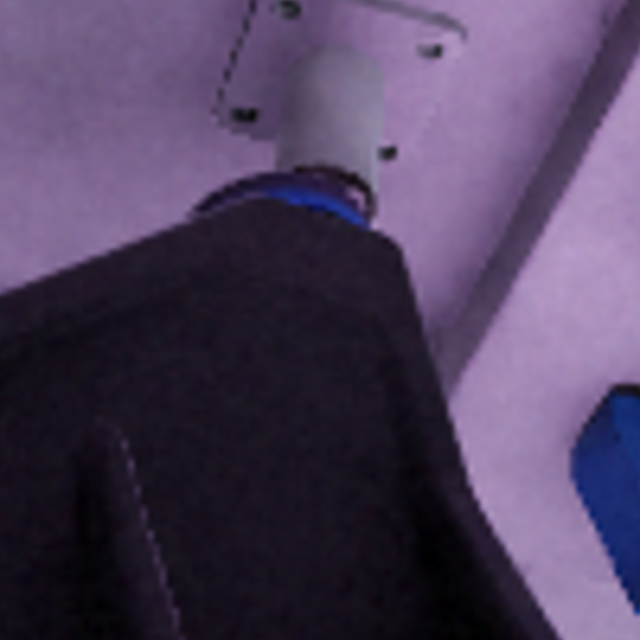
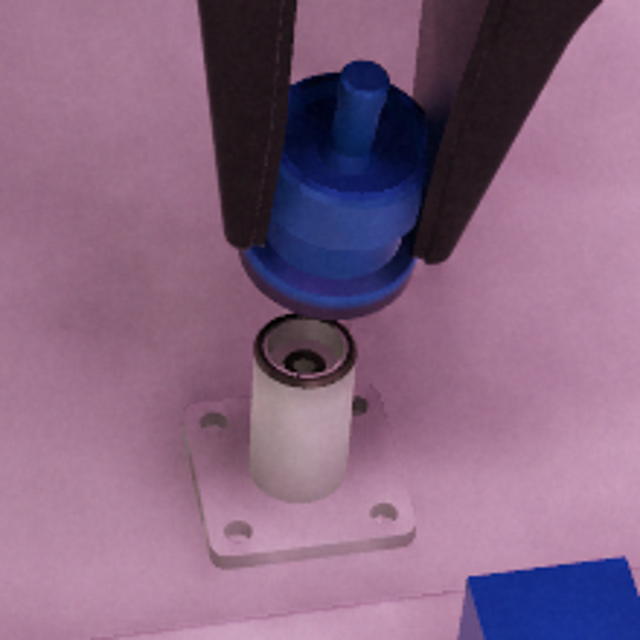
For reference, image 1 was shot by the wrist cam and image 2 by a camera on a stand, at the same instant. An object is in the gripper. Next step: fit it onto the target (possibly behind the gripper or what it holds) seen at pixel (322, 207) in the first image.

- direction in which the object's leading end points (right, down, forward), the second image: [-0.21, 0.56, 0.80]
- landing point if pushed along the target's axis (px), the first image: (282, 175)
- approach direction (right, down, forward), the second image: [-0.12, 0.68, 0.72]
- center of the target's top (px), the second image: (305, 346)
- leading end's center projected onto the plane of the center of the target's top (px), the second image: (322, 309)
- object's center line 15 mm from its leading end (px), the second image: (352, 135)
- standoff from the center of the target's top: 6.7 mm
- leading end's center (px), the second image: (326, 251)
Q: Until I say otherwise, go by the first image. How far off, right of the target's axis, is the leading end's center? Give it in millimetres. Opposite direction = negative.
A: -3.4
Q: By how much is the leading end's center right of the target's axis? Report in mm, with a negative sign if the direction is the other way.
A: -3.4
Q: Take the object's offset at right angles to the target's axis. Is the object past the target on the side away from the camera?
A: No
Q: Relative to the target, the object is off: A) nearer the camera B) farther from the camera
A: A
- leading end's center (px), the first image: (274, 236)
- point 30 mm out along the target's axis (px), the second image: (324, 64)
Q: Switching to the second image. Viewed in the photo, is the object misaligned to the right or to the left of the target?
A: Right
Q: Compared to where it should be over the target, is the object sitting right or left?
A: right
